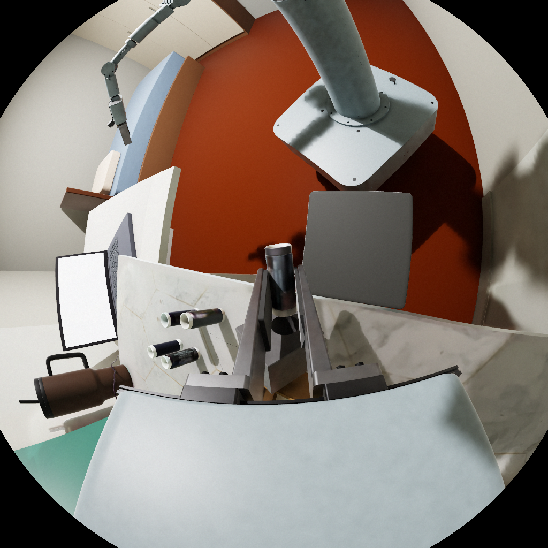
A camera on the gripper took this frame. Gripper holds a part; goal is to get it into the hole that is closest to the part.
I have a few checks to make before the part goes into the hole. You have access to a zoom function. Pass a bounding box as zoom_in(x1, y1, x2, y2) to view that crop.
zoom_in(250, 220, 390, 360)
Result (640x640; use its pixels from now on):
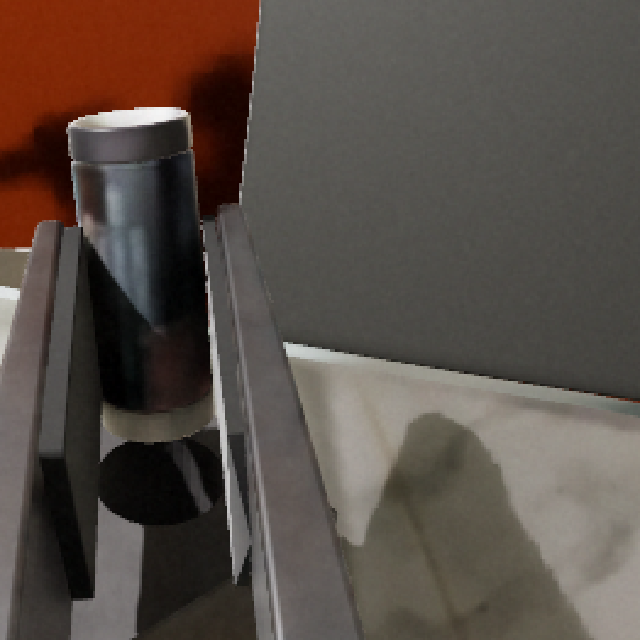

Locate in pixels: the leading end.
(158, 417)

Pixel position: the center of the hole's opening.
(159, 478)

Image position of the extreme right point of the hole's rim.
(225, 475)

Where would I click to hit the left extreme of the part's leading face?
(102, 422)

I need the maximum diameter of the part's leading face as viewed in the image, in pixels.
112 px

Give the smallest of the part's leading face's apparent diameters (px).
48 px

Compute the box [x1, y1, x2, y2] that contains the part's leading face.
[102, 394, 214, 443]

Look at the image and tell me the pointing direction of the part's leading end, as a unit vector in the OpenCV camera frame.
[0.11, 0.96, 0.27]

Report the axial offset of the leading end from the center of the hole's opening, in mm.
12.0 mm

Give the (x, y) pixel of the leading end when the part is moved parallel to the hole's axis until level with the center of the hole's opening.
(160, 467)

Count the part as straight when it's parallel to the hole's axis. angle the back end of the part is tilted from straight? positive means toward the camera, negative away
-16°

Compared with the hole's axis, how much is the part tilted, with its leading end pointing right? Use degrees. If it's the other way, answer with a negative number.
3

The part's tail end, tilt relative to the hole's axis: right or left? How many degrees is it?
left, 3°

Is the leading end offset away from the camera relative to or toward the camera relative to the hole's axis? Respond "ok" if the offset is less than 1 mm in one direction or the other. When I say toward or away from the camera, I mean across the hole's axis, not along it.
away

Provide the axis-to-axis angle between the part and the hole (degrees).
16°
